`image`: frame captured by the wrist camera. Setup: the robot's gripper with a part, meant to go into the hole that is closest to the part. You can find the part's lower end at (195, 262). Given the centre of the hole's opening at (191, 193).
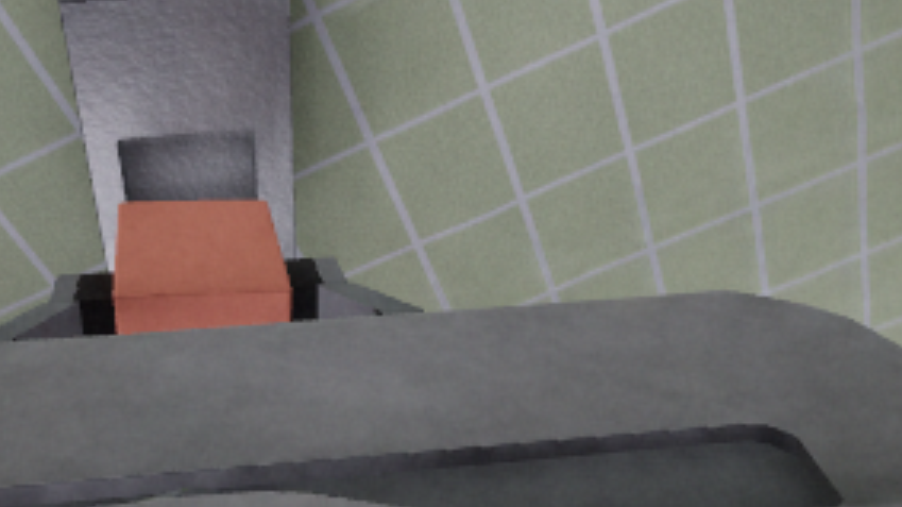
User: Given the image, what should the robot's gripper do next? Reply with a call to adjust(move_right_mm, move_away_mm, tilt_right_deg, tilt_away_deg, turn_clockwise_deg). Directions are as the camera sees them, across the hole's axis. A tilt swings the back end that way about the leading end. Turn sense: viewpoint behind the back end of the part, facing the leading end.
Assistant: adjust(0.3, 2.0, 1, 1, -4)
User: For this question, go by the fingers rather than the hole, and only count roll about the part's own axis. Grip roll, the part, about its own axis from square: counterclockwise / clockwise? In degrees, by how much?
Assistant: 2 degrees clockwise
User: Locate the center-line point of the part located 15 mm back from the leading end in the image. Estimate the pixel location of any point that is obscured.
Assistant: (197, 301)
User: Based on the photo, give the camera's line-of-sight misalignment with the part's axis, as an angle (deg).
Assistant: 36
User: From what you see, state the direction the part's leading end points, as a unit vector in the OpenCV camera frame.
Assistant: [-0.10, -0.53, 0.84]
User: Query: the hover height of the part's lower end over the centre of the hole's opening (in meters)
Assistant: 0.0352
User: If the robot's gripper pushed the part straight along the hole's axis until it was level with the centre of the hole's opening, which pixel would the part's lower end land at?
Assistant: (190, 187)
